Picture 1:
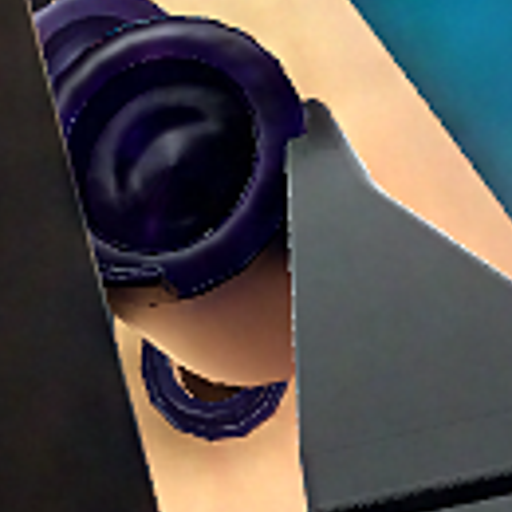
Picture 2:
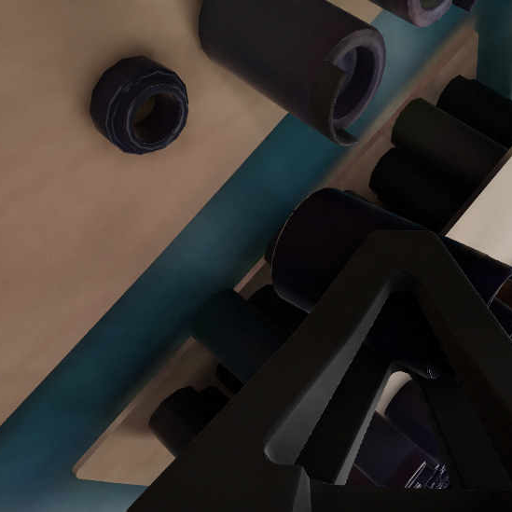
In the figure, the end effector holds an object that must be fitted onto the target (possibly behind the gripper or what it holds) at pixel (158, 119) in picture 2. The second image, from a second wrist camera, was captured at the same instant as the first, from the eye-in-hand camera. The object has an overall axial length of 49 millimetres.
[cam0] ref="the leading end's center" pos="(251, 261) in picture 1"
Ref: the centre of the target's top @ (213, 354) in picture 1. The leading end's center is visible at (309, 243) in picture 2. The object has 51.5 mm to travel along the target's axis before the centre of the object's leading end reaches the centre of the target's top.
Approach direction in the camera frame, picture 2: [-0.76, -0.56, 0.33]
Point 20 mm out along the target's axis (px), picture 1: (200, 338)
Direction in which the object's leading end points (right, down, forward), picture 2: [-0.83, -0.41, 0.38]

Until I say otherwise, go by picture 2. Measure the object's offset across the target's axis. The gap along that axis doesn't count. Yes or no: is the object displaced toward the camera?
No

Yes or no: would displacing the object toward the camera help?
Yes
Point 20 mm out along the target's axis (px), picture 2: (208, 157)
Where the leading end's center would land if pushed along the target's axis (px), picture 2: (176, 143)

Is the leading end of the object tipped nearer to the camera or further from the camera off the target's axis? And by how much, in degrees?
Further, 3°

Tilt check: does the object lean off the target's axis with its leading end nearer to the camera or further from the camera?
Further
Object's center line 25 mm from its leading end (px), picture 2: (394, 285)

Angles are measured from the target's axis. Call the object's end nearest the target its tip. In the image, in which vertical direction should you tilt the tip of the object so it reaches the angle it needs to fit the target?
Up

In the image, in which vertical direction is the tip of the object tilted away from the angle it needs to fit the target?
Down

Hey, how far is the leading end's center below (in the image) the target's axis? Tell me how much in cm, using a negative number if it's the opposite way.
0.2
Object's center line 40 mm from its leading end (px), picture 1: (167, 159)
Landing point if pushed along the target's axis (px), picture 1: (273, 318)

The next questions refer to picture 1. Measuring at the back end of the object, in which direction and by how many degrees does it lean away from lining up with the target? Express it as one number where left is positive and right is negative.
+9°

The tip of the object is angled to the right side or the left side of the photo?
It is angled to the right side.
